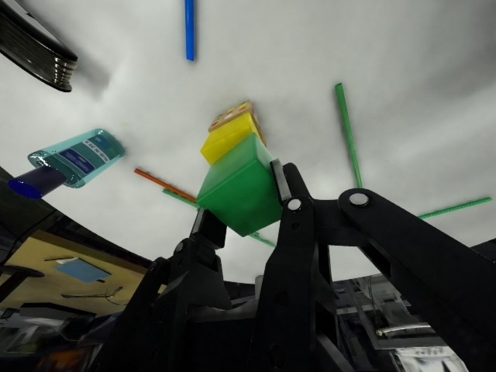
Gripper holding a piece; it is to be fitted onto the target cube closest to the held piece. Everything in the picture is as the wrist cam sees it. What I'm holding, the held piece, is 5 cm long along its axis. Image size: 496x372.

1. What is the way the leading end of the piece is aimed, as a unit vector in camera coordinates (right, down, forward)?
[0.00, -0.59, 0.81]
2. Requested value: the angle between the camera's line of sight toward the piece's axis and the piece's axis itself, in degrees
29 degrees
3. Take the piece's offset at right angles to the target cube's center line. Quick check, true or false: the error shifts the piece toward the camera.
False
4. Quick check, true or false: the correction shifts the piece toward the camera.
True
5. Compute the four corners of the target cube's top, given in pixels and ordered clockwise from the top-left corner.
(198, 151), (249, 125), (271, 172), (228, 189)
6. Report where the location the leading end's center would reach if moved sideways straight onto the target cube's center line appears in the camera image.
(236, 165)
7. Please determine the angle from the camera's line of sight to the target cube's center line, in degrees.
30 degrees
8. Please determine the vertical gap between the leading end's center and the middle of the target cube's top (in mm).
4.8 mm
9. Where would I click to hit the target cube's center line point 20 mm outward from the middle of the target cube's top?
(235, 174)
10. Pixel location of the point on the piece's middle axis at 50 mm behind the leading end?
(248, 206)
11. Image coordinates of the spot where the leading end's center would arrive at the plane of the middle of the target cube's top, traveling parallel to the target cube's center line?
(248, 165)
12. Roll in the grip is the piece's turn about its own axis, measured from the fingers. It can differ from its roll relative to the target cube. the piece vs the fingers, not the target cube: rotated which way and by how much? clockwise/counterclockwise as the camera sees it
counterclockwise, 7°
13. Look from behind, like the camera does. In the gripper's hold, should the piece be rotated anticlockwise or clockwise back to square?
It should be rotated clockwise by 7 degrees.
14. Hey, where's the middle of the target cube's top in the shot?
(237, 162)
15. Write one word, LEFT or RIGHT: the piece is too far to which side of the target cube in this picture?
RIGHT
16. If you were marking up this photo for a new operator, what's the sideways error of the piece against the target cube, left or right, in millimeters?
Right, 10.5 mm
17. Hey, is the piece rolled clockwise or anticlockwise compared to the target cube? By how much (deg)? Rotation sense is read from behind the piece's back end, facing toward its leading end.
Anticlockwise, 12 degrees
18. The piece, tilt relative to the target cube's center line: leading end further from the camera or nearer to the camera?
Further
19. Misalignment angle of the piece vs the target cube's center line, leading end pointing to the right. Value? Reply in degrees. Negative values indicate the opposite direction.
1
